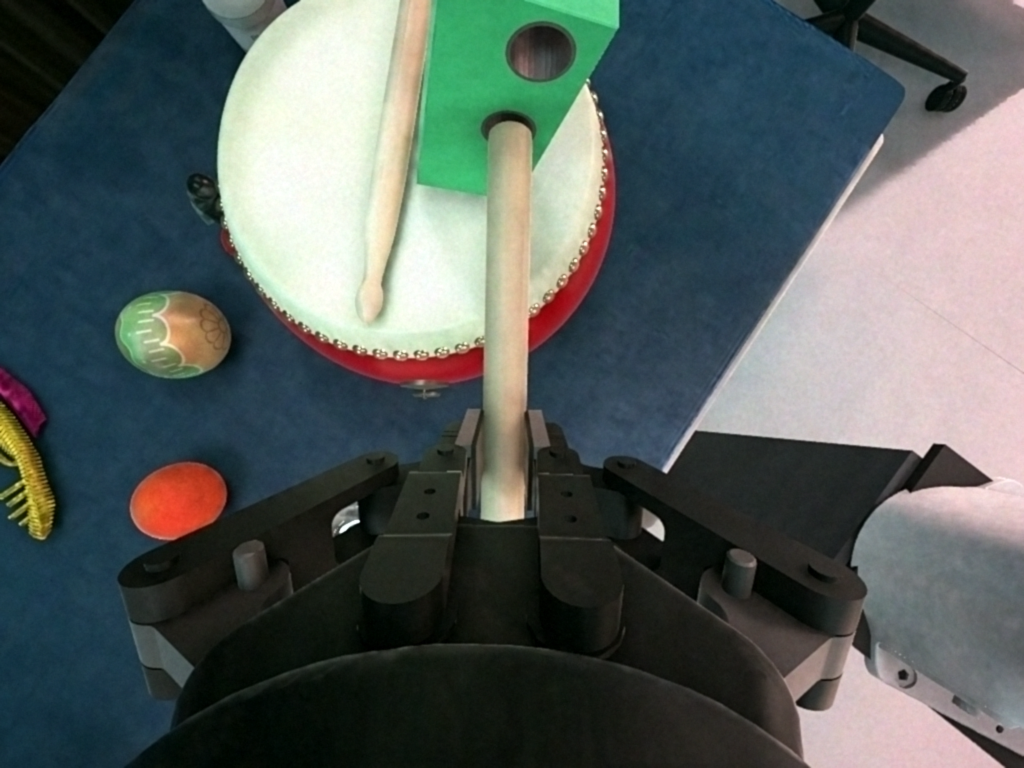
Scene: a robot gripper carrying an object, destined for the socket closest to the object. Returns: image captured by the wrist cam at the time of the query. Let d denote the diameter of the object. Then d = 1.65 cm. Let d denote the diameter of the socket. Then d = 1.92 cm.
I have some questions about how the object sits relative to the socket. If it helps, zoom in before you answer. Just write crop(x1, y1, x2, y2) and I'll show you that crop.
crop(390, 10, 670, 290)
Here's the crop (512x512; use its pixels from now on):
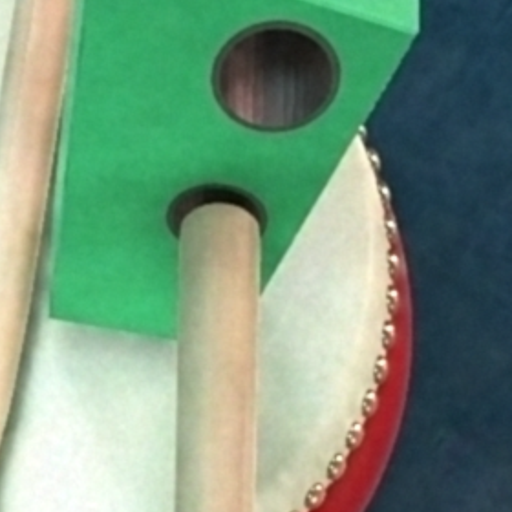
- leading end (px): [220, 219]
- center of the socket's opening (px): [217, 220]
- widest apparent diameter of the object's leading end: 73 px
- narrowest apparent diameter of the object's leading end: 42 px
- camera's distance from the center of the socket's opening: 19.2 cm
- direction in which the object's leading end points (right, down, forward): [0.02, -1.00, -0.03]
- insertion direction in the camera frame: [0.02, -1.00, 0.07]
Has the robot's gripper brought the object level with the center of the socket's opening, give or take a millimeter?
no
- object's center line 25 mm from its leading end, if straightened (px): [217, 336]
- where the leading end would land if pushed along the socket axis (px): [220, 195]
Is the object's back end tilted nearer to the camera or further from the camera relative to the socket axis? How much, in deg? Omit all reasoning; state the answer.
6 degrees further
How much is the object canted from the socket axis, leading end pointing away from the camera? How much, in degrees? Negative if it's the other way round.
-6
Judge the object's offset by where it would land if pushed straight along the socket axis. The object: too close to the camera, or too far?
Too close
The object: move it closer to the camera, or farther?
Farther
